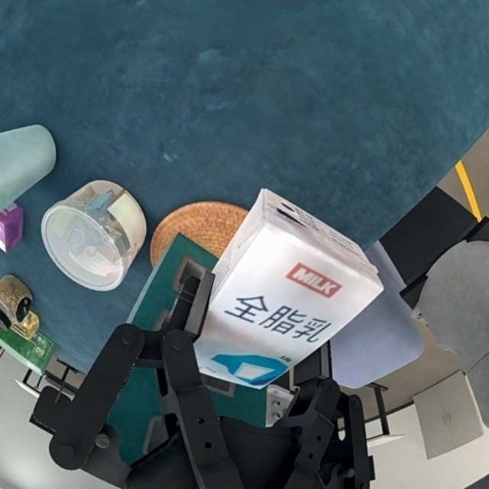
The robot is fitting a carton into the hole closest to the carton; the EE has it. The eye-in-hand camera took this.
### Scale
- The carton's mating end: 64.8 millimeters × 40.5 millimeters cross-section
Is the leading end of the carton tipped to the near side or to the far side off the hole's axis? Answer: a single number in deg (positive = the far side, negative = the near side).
4
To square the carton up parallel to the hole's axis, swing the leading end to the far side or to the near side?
Near side
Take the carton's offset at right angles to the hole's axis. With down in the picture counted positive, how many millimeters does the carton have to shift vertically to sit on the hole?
-8 mm
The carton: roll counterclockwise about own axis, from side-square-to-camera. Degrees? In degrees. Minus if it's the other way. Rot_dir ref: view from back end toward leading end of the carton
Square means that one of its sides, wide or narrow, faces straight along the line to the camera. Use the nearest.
29
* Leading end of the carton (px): [221, 353]
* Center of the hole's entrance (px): [196, 354]
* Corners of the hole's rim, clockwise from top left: [166, 313], [234, 349], [229, 393], [149, 359]
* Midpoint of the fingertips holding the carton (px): [261, 308]
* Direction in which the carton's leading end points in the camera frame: [-0.49, 0.74, 0.47]
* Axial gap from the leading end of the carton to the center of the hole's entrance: 21 mm
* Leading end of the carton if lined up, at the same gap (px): [211, 345]
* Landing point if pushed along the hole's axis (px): [205, 362]
